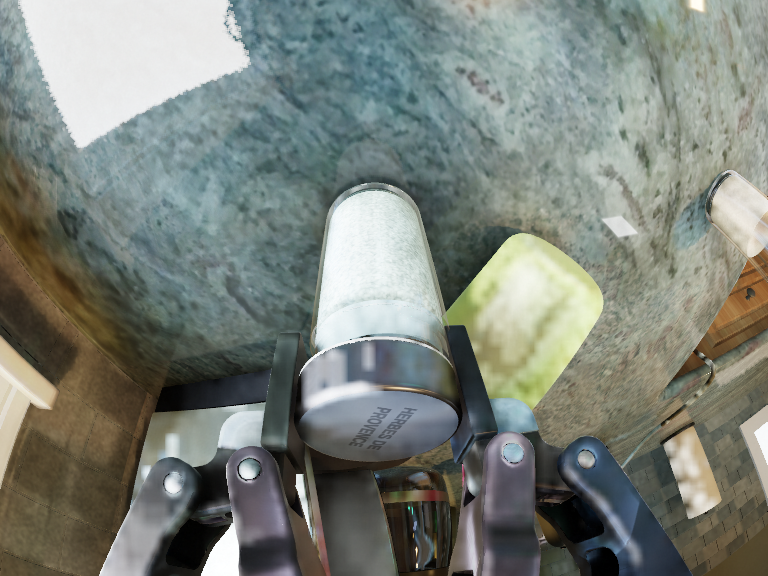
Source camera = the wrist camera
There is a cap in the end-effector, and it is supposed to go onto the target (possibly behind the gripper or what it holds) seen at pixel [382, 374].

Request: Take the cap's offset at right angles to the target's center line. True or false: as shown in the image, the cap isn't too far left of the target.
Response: False

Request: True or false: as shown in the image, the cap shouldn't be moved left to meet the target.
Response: True

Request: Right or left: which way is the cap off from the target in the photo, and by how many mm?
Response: Left, 2 mm

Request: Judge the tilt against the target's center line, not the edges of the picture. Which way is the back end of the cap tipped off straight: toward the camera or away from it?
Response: The back end is tipped toward the camera.

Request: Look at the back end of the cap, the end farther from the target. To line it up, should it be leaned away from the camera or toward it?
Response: Away

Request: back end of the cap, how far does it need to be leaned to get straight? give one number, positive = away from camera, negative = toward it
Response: +3.6°
